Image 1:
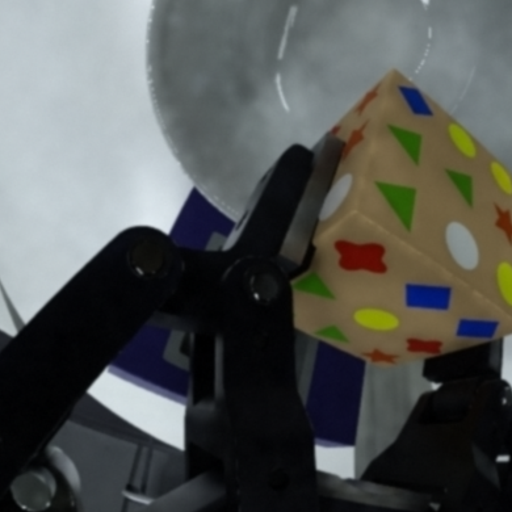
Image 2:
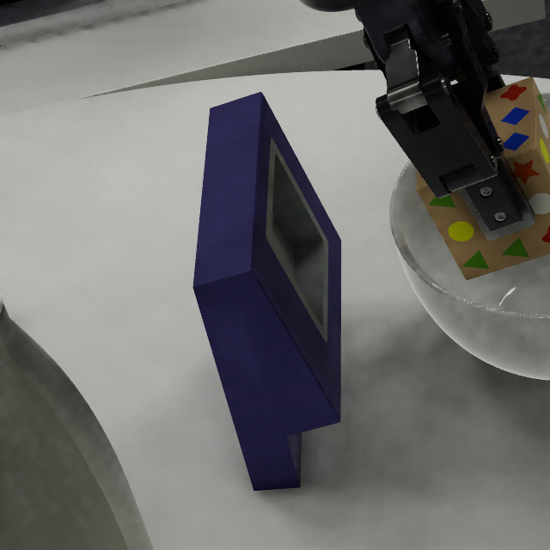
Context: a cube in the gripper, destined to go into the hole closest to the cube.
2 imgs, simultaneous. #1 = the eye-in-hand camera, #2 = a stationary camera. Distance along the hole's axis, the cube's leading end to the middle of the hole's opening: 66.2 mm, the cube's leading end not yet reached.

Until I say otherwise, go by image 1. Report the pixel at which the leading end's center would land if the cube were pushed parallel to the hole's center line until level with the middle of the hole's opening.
x=256, y=320
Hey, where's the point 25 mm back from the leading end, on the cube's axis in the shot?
x=384, y=235
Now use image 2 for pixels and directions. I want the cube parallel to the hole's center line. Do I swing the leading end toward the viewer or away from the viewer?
Toward
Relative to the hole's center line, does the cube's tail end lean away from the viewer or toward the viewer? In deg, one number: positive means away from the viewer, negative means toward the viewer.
-2
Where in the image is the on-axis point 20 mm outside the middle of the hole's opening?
x=340, y=227
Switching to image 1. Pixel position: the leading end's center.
x=336, y=266
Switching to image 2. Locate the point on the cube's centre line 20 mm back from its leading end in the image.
x=482, y=184
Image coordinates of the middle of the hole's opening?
x=298, y=239
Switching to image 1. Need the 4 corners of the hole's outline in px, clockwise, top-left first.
x=219, y=244, x=318, y=292, x=297, y=397, x=177, y=352
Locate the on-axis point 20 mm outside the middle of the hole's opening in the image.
x=274, y=307
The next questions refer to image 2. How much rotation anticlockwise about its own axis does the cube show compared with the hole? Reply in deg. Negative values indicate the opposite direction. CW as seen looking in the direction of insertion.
-4
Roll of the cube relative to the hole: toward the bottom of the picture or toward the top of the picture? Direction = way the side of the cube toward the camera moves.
Up
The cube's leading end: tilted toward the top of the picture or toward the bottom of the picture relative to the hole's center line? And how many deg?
2° down
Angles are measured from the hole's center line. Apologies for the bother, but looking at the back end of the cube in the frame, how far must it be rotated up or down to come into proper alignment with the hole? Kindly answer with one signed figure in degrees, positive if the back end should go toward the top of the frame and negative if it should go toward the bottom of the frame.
-2°
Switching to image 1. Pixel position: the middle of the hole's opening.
x=255, y=320
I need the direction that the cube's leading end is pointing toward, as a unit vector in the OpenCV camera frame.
[-0.54, 0.48, 0.70]
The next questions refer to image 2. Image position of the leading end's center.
x=439, y=199
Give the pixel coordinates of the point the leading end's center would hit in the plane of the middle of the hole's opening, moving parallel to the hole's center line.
x=298, y=240
